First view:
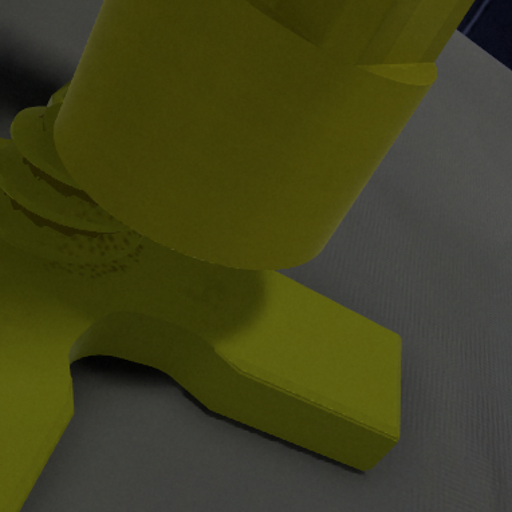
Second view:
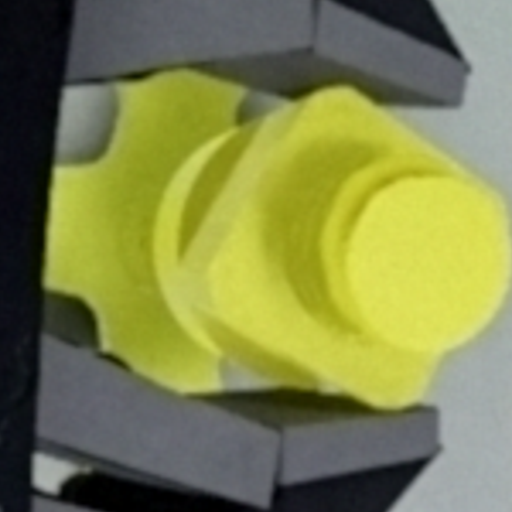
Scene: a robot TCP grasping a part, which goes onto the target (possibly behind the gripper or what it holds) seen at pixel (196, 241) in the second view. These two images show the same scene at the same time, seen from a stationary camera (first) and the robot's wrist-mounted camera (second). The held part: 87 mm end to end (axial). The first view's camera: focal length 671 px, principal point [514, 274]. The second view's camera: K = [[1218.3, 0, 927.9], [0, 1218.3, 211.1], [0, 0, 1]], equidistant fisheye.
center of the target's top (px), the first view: [117, 146]
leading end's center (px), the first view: [206, 179]
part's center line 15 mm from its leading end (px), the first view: [247, 102]
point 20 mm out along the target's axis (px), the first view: [177, 38]
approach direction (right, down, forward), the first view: [-0.64, 0.68, 0.37]
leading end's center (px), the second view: [267, 246]
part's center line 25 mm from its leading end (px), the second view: [298, 247]
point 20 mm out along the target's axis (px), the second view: [220, 242]
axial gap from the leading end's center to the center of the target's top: 2 mm
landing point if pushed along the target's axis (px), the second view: [264, 246]
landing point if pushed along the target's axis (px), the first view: [199, 190]
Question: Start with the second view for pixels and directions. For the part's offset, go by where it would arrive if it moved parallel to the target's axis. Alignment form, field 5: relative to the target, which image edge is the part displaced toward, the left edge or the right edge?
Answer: Right edge
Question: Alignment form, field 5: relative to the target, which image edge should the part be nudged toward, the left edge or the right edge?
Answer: Left edge
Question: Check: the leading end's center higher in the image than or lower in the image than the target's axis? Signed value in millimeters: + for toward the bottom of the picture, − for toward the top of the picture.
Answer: 1
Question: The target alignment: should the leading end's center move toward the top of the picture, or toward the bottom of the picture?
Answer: up
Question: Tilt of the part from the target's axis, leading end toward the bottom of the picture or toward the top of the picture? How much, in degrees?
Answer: 0°
